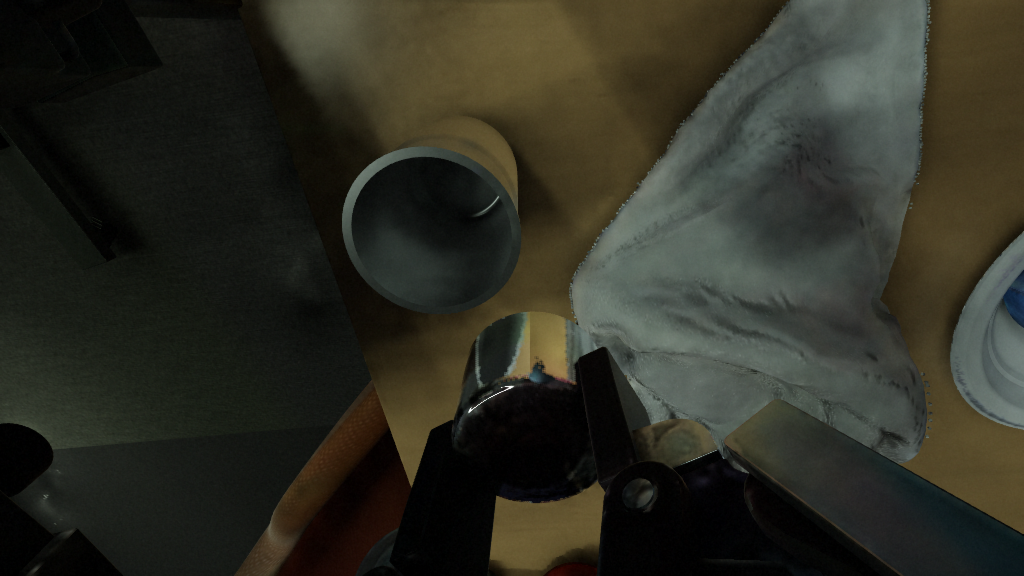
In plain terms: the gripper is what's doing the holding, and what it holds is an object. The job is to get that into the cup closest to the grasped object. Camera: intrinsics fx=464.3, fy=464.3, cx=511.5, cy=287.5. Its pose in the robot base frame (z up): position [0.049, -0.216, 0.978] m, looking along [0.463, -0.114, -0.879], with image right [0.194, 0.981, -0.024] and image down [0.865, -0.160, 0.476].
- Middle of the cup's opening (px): [432, 237]
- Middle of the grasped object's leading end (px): [533, 369]
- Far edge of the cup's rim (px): [424, 305]
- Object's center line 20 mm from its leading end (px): [532, 418]
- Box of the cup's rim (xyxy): [352, 157, 511, 305]
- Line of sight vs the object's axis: 36°
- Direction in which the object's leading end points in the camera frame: [0.05, -0.43, 0.90]
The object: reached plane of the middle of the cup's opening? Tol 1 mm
No
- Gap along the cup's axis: 35.2 mm
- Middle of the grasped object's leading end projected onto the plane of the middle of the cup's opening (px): [531, 305]
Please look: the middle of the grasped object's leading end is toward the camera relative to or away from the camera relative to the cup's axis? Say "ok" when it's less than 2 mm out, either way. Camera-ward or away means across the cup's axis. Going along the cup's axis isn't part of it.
Away
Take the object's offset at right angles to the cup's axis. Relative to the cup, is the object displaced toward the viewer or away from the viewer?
Away from the viewer
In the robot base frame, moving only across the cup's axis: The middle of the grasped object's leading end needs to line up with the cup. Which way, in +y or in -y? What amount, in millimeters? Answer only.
-y, 27.3 mm
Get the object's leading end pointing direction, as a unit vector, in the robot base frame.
[0.05, 0.02, -1.00]
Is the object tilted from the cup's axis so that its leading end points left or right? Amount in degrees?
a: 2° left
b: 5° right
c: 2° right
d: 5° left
c
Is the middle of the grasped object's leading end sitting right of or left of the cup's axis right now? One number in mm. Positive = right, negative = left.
36.8
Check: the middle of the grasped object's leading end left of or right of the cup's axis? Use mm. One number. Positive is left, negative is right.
-36.8
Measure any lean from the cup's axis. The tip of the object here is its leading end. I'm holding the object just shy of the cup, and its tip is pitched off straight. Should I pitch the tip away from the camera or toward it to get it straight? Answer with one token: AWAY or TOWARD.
TOWARD
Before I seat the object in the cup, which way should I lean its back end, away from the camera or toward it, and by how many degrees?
Away from the camera, by 2 degrees.
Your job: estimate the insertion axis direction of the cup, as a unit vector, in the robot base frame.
[0.00, 0.00, -1.00]
